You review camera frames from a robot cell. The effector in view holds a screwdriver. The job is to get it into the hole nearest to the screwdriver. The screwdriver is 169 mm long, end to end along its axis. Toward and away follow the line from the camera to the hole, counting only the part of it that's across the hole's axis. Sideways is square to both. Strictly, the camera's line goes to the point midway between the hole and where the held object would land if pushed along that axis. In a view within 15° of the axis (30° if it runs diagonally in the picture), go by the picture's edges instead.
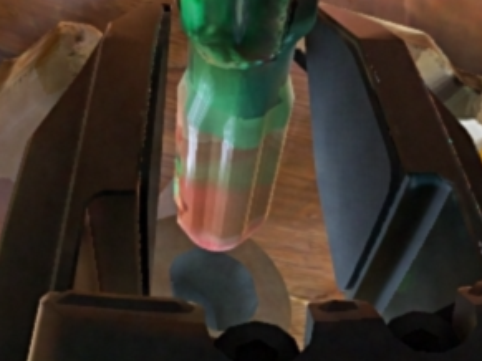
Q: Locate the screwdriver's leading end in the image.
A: (218, 226)
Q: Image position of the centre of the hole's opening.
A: (214, 287)
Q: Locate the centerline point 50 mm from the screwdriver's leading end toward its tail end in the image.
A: (239, 78)
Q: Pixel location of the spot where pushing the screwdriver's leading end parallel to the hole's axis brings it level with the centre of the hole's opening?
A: (180, 266)
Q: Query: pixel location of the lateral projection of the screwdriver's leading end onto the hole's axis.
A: (255, 249)
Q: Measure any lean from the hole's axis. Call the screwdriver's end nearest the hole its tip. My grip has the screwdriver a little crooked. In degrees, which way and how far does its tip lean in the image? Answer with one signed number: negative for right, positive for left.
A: -18°
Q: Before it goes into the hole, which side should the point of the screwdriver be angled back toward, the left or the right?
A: It should be angled back toward the left.
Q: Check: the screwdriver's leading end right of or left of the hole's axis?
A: left
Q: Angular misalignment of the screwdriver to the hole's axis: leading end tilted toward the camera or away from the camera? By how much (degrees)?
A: away, 18°
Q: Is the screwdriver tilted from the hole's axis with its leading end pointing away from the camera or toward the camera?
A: away
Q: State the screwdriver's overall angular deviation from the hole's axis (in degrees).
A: 25°
